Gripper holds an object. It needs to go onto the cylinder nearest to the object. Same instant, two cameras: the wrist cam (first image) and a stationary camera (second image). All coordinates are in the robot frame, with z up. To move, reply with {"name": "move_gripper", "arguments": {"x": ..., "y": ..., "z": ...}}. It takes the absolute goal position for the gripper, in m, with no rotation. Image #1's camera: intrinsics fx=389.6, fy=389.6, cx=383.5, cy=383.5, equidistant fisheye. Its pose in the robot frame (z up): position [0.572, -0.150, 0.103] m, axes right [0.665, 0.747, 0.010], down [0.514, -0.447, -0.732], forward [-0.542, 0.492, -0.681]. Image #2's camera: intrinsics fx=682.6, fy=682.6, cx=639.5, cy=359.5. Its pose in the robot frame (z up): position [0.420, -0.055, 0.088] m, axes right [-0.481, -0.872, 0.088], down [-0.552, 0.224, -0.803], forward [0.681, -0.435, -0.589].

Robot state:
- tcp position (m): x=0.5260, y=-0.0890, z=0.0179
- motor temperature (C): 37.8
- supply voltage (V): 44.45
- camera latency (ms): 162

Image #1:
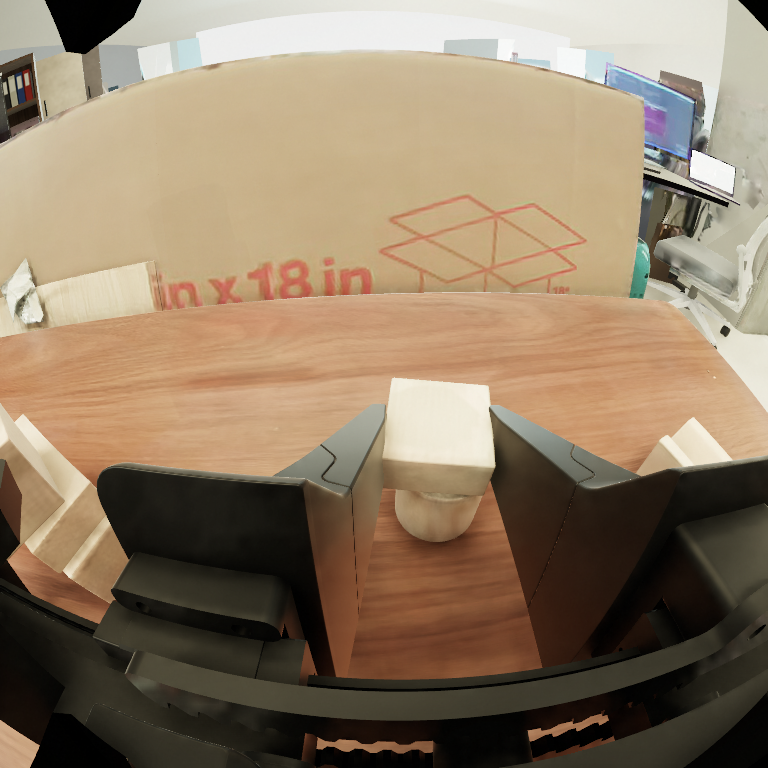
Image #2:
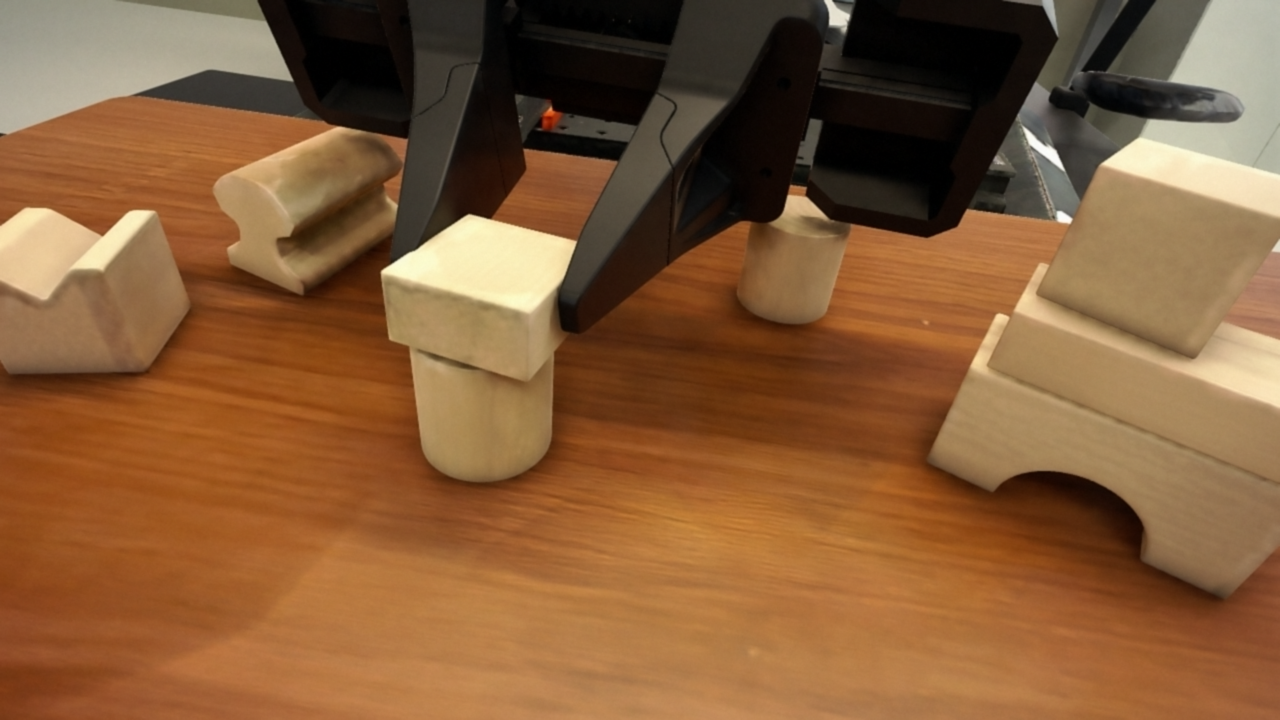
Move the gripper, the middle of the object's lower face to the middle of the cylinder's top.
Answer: {"name": "move_gripper", "arguments": {"x": 0.5292, "y": -0.0872, "z": 0.0158}}
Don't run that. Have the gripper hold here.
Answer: {"name": "move_gripper", "arguments": {"x": 0.5260, "y": -0.0890, "z": 0.0179}}
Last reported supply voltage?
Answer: 44.45 V
